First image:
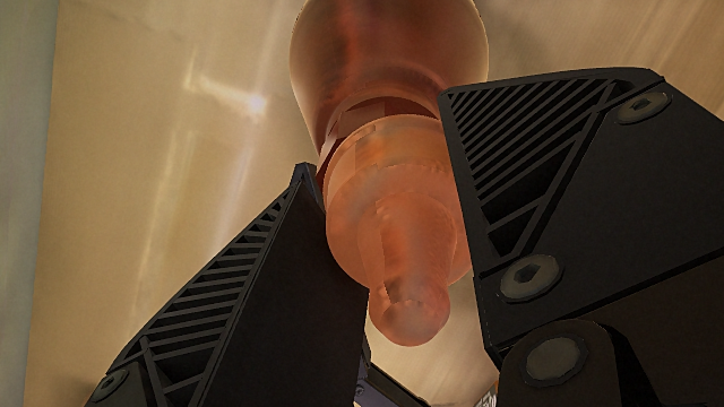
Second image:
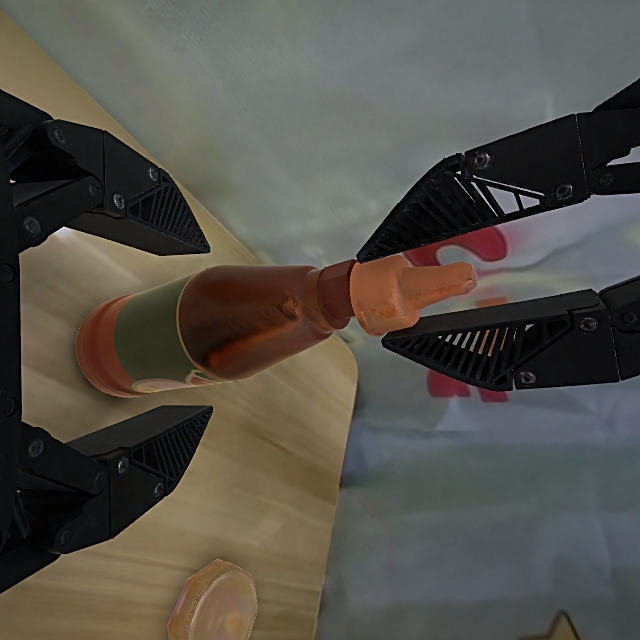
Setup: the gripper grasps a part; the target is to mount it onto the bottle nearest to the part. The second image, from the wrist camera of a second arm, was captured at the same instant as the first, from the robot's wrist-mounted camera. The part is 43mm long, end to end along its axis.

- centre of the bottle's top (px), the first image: x=376, y=183
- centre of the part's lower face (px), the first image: x=405, y=189
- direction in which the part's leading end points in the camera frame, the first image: [0.04, -0.47, 0.88]
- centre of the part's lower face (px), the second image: x=368, y=298
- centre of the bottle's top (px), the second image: x=362, y=287
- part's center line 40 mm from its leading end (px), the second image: x=468, y=277
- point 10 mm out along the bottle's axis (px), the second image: x=383, y=281
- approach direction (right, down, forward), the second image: [-0.80, 0.17, 0.57]
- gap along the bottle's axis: 3 mm
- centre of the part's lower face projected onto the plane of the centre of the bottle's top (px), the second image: x=362, y=299
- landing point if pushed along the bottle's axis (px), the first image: x=404, y=183
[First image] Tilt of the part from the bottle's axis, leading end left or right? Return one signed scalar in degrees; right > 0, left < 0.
0
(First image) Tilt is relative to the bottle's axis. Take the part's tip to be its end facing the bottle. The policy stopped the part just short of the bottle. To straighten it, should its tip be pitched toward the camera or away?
Its tip should be pitched toward the camera.
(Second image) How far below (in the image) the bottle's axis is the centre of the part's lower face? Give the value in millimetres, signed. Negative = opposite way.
5
